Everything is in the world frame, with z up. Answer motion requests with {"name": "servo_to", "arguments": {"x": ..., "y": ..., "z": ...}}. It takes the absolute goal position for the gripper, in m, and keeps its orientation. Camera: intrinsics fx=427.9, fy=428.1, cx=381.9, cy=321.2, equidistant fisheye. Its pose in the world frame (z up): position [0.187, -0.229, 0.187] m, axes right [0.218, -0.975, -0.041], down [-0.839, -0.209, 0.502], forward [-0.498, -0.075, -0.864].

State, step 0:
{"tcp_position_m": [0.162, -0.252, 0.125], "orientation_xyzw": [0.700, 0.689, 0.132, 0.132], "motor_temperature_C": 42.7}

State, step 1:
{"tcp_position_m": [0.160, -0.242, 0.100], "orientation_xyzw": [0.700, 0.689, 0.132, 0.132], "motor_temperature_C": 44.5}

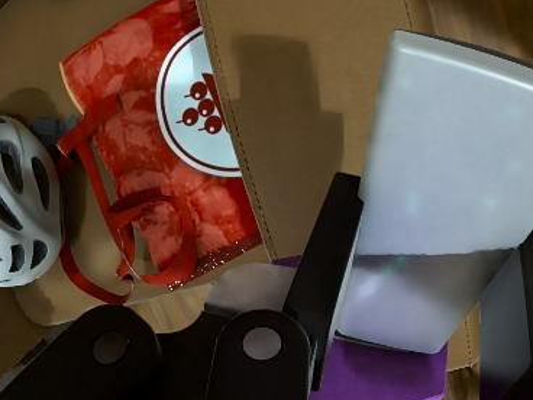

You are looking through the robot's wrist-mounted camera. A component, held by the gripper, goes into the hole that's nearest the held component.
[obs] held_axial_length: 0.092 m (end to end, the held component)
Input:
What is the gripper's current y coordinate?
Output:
-0.242

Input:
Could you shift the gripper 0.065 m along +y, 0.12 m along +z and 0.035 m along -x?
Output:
{"name": "servo_to", "arguments": {"x": 0.125, "y": -0.177, "z": 0.220}}

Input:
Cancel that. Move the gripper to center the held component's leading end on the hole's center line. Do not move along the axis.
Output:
{"name": "servo_to", "arguments": {"x": 0.161, "y": -0.231, "z": 0.098}}

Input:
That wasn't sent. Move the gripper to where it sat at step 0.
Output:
{"name": "servo_to", "arguments": {"x": 0.162, "y": -0.252, "z": 0.125}}
